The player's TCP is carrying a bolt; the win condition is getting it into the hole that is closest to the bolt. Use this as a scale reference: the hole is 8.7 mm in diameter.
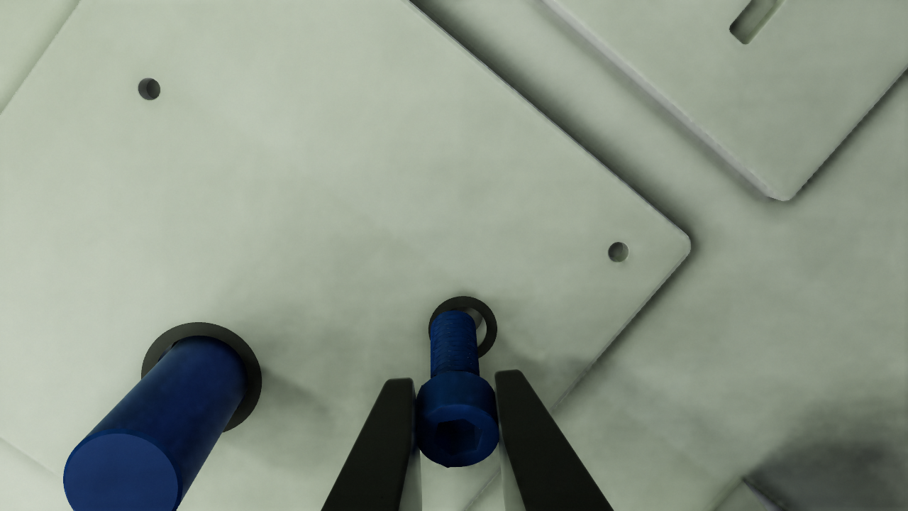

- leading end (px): (453, 327)
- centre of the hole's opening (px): (462, 329)
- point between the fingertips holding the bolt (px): (454, 395)
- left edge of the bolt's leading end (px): (430, 329)
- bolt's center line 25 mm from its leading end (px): (457, 421)
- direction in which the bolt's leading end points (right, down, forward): [-0.03, -0.50, 0.87]
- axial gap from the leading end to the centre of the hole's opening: 5 mm
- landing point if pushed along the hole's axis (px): (452, 319)
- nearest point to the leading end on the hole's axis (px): (464, 337)
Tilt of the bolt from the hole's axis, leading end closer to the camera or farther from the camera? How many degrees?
closer, 18 degrees
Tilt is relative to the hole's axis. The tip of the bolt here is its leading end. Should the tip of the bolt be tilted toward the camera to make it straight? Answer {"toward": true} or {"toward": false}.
{"toward": false}
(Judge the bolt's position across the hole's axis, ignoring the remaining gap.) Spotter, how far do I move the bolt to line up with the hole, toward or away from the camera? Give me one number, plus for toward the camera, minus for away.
-2 mm
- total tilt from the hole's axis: 18 degrees
